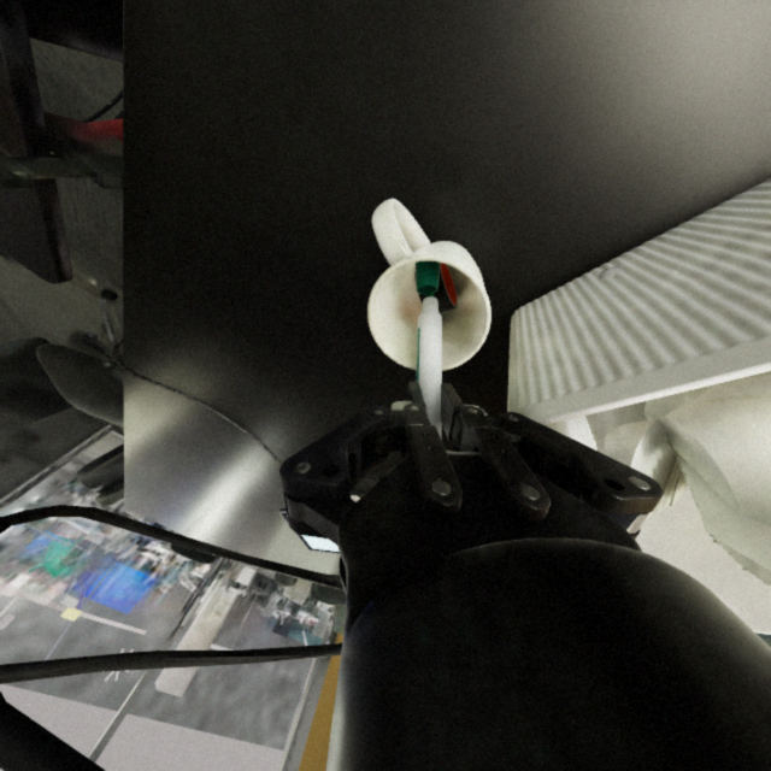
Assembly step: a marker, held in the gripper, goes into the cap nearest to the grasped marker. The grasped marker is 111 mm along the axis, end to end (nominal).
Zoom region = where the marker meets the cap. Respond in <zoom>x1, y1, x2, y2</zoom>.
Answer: <zoom>380, 270, 510, 400</zoom>
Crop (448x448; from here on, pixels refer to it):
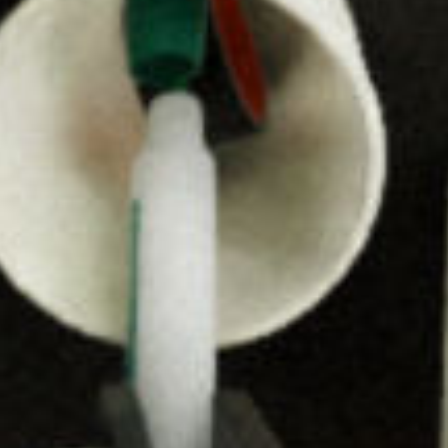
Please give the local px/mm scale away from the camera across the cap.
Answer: 2.2
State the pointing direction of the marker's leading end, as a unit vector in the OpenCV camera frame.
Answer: [0.06, -0.97, 0.22]
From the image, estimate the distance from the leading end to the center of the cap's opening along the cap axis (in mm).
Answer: 3.0
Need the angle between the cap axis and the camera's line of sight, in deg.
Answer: 62
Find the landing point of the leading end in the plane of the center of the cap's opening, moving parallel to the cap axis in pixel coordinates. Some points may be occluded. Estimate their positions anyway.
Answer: [175, 64]
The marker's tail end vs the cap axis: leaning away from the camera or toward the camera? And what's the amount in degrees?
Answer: 6° toward
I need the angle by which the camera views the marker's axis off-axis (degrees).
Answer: 56
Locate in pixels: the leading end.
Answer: [175, 77]
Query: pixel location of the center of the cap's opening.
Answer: [164, 68]
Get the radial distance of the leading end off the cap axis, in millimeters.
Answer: 3.0
